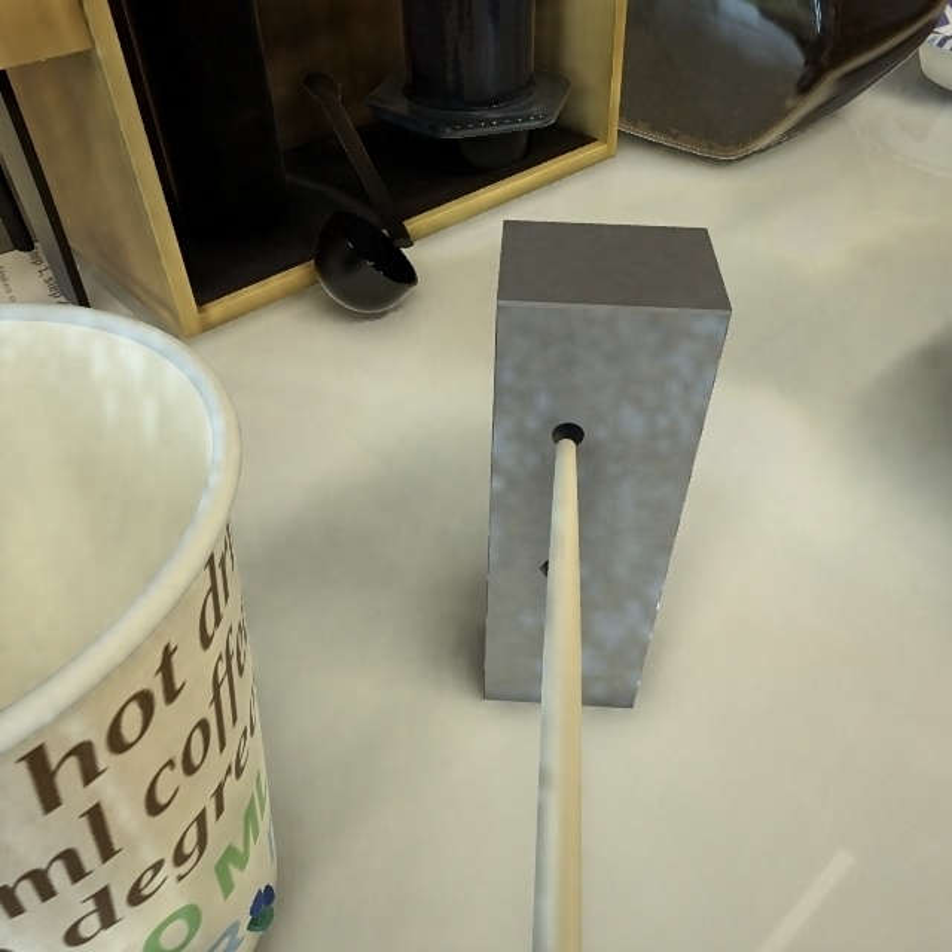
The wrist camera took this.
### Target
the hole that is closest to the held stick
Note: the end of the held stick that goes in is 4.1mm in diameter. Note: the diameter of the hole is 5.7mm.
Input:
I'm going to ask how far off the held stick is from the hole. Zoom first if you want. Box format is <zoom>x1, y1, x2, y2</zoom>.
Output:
<zoom>470, 390, 630, 550</zoom>
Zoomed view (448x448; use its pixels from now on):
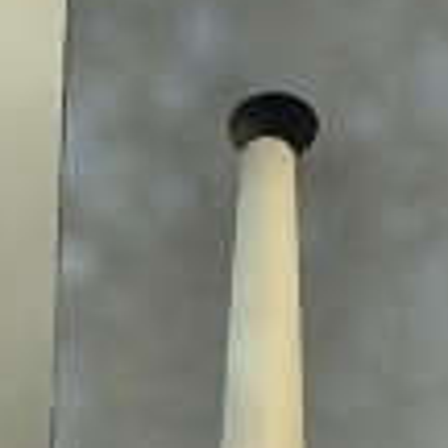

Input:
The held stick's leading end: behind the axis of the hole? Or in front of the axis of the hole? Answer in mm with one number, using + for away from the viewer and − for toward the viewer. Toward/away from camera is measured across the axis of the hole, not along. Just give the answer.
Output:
2.0

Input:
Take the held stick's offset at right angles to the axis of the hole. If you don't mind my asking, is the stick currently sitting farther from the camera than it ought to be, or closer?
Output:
farther

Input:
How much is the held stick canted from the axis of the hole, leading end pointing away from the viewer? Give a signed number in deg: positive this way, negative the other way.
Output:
1

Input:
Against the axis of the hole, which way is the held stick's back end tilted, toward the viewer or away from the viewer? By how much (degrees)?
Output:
1° toward

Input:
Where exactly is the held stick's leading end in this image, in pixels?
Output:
[267, 154]

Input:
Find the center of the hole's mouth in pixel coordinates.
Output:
[272, 127]

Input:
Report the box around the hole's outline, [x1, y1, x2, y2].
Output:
[227, 91, 318, 161]

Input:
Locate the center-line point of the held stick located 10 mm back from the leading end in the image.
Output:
[265, 259]

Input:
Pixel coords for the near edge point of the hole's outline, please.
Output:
[272, 91]

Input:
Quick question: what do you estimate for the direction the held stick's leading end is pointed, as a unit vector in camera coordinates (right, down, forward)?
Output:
[0.09, -0.66, 0.75]

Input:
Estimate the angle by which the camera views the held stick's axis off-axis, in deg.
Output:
39

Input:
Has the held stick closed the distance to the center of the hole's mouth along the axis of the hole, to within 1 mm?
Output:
yes

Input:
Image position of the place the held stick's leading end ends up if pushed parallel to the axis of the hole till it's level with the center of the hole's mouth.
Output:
[267, 152]

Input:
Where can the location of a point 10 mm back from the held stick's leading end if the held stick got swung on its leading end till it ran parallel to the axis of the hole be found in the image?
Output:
[270, 260]

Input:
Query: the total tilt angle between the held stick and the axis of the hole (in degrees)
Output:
2
